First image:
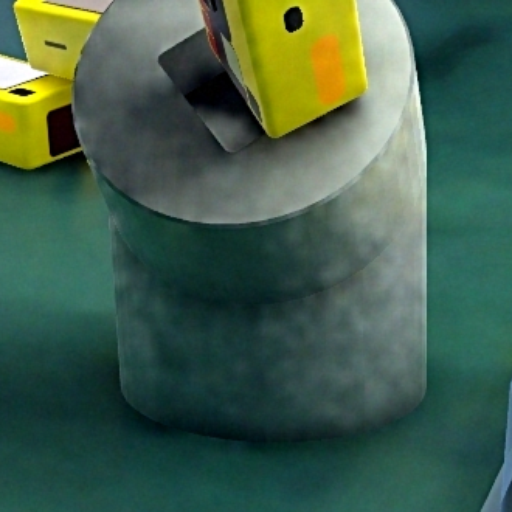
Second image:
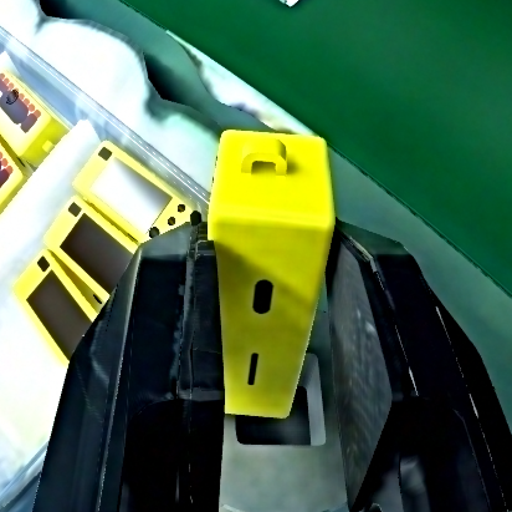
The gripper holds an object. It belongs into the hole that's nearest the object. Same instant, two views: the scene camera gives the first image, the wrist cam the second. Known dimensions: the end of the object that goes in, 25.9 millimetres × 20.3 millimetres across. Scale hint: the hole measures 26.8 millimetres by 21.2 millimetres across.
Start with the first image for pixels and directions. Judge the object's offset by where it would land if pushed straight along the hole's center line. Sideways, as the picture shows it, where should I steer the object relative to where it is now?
Further left

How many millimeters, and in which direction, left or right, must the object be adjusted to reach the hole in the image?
8.7 mm, left

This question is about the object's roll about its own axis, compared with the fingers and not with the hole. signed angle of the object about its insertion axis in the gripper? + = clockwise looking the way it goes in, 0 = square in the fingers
+5°

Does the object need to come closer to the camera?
No.

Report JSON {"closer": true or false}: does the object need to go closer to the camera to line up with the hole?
{"closer": false}

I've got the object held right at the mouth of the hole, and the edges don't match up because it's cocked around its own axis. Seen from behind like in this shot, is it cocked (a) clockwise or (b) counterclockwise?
a
